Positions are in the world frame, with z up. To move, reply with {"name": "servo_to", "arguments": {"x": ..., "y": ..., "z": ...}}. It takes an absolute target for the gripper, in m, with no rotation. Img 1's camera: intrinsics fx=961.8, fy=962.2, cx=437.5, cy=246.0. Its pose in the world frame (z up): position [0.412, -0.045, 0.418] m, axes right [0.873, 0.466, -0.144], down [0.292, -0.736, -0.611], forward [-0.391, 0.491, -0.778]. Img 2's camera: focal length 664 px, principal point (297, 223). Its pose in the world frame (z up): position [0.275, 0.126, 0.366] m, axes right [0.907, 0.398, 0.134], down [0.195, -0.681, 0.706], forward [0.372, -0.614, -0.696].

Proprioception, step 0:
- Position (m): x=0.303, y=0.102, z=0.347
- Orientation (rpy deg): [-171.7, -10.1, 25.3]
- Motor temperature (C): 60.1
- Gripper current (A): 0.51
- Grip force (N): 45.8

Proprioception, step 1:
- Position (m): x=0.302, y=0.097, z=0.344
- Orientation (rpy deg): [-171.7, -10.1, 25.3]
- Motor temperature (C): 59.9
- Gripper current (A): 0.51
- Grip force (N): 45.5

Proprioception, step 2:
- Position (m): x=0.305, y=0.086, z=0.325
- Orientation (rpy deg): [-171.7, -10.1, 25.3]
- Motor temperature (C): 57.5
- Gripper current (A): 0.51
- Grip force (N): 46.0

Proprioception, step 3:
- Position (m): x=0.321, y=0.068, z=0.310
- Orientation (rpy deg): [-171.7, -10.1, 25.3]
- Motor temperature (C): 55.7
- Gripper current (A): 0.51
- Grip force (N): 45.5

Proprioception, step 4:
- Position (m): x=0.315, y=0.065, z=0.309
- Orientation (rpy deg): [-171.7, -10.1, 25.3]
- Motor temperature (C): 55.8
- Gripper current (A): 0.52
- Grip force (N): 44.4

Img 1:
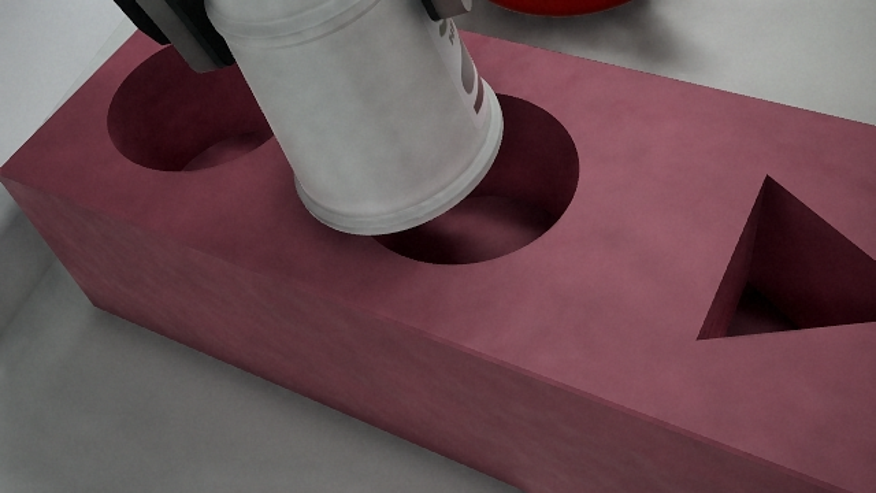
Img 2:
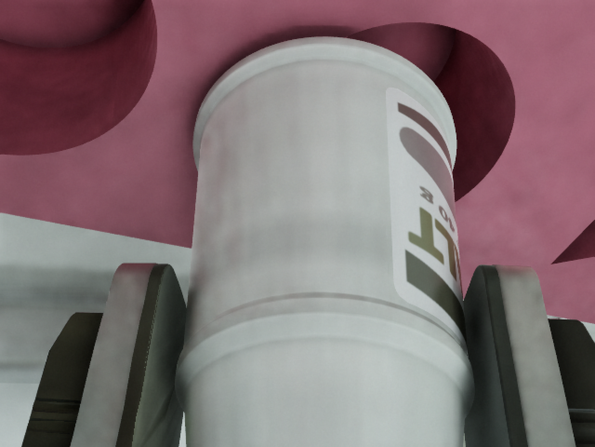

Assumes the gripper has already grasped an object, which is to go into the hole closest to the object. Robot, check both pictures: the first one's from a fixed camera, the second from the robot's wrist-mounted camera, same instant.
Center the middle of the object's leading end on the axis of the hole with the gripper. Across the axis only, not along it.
{"name": "servo_to", "arguments": {"x": 0.328, "y": 0.067, "z": 0.309}}
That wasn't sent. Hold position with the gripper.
{"name": "servo_to", "arguments": {"x": 0.315, "y": 0.065, "z": 0.309}}
